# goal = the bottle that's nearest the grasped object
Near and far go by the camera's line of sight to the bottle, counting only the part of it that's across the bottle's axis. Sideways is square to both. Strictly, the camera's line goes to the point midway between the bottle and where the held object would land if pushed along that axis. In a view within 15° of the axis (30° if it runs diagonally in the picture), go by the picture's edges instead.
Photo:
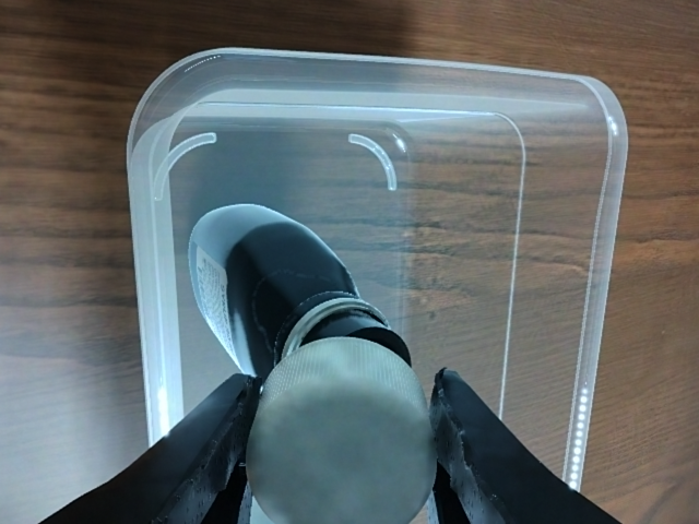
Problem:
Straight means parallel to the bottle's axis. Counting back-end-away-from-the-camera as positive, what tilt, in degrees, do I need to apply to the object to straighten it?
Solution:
20 degrees
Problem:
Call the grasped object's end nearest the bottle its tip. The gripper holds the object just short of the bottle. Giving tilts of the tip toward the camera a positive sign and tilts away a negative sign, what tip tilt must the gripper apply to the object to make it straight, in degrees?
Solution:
+20°
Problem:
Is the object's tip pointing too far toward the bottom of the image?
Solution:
No
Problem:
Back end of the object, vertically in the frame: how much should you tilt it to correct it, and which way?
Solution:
19°, up
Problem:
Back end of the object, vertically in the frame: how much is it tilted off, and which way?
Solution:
19°, down
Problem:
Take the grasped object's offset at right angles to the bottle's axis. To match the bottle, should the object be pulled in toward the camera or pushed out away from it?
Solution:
Pushed out
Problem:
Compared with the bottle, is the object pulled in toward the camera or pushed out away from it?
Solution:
Pulled in
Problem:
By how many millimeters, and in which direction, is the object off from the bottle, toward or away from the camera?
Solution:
13.3 mm toward the camera
